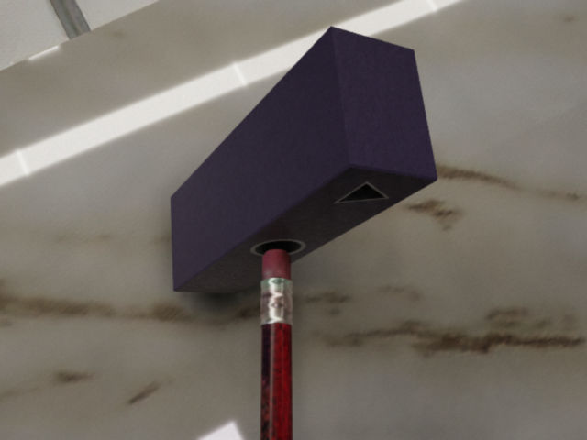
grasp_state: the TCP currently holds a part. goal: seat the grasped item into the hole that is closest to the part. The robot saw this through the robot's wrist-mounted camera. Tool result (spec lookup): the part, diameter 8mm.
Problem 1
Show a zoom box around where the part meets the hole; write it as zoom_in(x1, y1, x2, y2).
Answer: zoom_in(170, 190, 390, 410)
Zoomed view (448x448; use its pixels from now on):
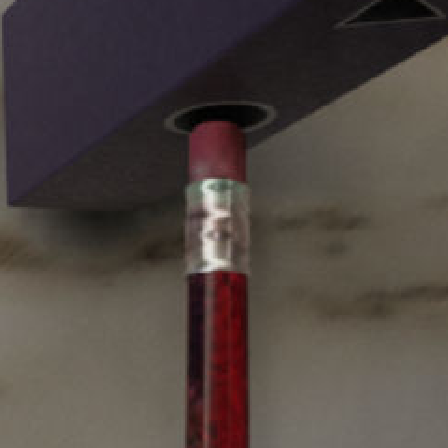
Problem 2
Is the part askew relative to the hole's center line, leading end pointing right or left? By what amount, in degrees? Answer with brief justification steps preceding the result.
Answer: Leading end at [217, 129]
30 mm back along its center line: [217, 367]
If it were straight, that would be at [239, 370]
The difference has a component of 21.5 px left
At about 8.47 px/mm, that's 21.5 / 8.47 = 2.5 mm
Its tail end leans asin(2.5 / 30) = 5° that way, so its leading end points right
Final answer: 5° right
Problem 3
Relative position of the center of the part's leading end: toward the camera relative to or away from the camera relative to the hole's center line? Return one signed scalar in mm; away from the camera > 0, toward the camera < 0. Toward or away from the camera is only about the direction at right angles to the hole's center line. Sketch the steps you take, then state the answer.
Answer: Leading end at [217, 129], hole at [220, 119]
Gap along the axis ≈ 3.8 mm
Pushed straight in, it lands at [215, 100]
Its miss has a component of 18.8 px toward the camera
Scale that way ≈ 2.3 px/mm
Offset = 18.8 / 2.3 = 8.2 mm
Final answer: -8.2
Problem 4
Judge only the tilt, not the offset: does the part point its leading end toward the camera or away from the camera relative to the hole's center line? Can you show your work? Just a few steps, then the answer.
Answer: If it were straight, the part would be seen about 73° from end-on
It's seen about 69° from end-on
Its tail end leans 73 - 69 = 4° toward the camera, so its leading end points away from the camera
Final answer: away
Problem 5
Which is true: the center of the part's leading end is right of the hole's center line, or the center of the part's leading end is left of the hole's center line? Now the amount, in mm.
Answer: 0.5 mm left
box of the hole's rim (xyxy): [173, 104, 267, 133]
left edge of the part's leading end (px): [189, 129]
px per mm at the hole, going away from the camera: 2.2
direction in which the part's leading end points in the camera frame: [-0.01, -0.91, 0.41]
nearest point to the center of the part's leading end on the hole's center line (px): [223, 146]
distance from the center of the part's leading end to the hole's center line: 8.2 mm
